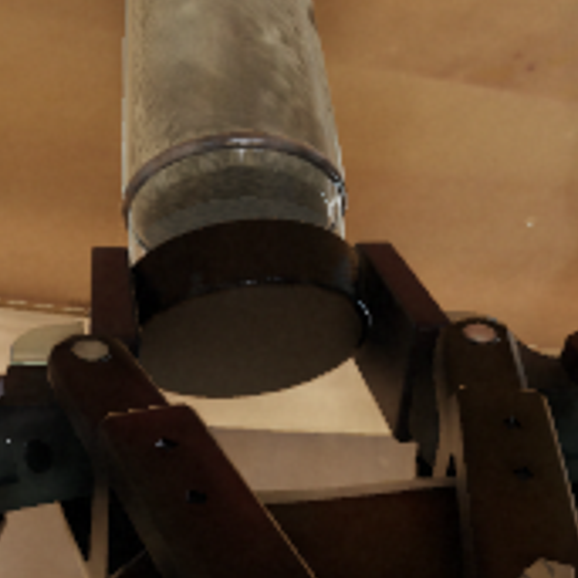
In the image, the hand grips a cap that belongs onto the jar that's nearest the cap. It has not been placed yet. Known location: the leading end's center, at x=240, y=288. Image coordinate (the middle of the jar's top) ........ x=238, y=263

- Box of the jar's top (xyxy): [129, 198, 346, 315]
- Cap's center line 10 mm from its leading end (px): x=246, y=336
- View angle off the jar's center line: 58 deg
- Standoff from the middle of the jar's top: 3.5 mm
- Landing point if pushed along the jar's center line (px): x=239, y=271
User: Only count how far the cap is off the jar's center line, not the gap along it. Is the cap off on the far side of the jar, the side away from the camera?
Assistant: Yes
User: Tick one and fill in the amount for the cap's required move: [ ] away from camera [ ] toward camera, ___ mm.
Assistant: Toward camera, 3.0 mm
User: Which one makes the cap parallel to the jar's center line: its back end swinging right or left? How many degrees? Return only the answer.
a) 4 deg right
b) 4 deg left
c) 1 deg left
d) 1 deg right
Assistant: b
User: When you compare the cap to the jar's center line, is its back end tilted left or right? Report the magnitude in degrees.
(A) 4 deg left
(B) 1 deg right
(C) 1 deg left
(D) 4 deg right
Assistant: D
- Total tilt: 4 deg
